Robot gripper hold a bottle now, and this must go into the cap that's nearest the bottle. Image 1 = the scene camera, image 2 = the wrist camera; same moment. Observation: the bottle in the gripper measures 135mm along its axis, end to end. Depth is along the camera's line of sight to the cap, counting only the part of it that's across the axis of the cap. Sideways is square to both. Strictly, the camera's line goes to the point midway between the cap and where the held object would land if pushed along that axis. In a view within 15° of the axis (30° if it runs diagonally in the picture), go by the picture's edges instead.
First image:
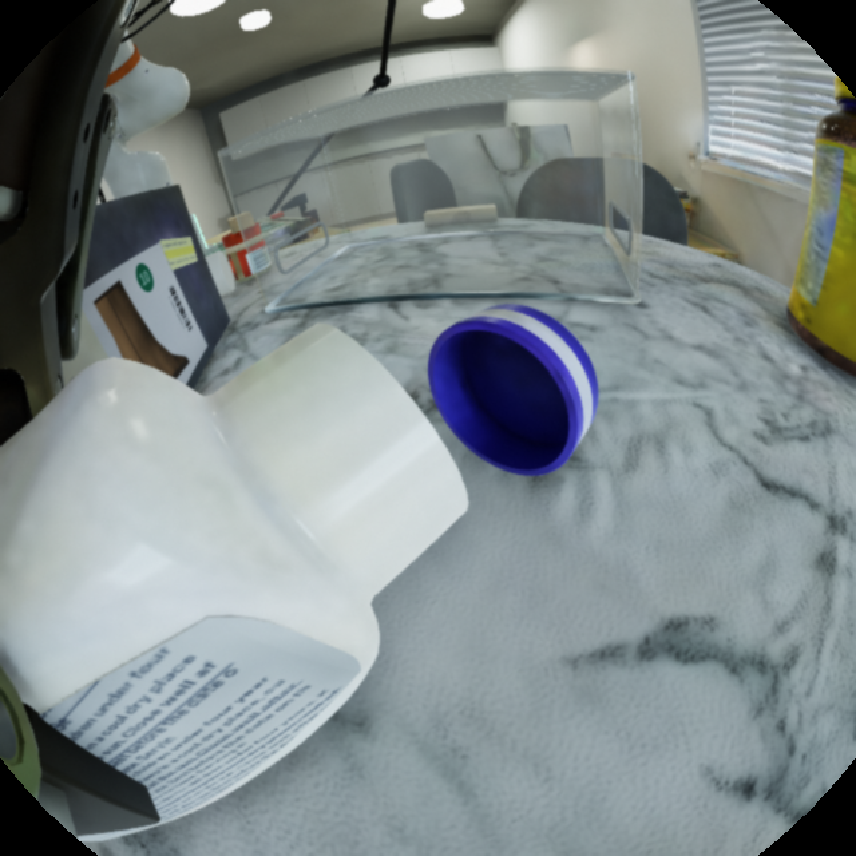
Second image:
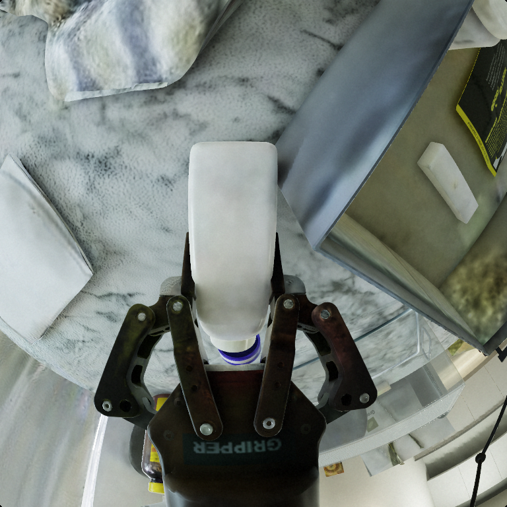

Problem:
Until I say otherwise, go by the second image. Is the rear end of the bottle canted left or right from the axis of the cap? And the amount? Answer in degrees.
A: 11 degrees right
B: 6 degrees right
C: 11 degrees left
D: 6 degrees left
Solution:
A
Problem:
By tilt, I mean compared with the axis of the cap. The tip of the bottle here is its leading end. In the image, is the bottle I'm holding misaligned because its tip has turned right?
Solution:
No
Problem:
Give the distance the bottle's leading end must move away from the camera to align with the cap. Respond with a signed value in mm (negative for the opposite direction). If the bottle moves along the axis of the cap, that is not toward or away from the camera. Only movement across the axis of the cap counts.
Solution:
15.9
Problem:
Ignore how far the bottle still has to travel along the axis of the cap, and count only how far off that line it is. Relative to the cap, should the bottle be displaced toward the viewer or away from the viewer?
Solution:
Away from the viewer
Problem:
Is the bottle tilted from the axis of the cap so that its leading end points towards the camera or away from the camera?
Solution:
Towards
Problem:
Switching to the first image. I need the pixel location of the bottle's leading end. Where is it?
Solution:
[383, 422]
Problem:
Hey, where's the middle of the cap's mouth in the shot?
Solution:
[496, 404]
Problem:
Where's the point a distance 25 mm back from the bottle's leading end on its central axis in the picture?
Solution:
[252, 531]
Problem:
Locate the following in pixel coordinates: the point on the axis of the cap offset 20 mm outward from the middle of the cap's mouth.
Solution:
[439, 457]
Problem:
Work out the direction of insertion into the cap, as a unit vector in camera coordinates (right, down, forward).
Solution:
[0.65, -0.54, 0.54]
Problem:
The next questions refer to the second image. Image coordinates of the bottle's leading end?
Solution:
[232, 336]
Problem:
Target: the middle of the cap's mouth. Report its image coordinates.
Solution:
[238, 340]
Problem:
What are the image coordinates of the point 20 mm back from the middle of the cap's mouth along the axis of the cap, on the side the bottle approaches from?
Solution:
[234, 327]
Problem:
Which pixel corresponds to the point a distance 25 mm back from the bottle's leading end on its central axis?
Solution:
[232, 310]
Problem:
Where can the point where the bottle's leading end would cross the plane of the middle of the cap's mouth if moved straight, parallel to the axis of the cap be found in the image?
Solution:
[239, 356]
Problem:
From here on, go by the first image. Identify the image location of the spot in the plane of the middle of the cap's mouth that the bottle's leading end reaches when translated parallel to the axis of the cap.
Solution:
[495, 339]
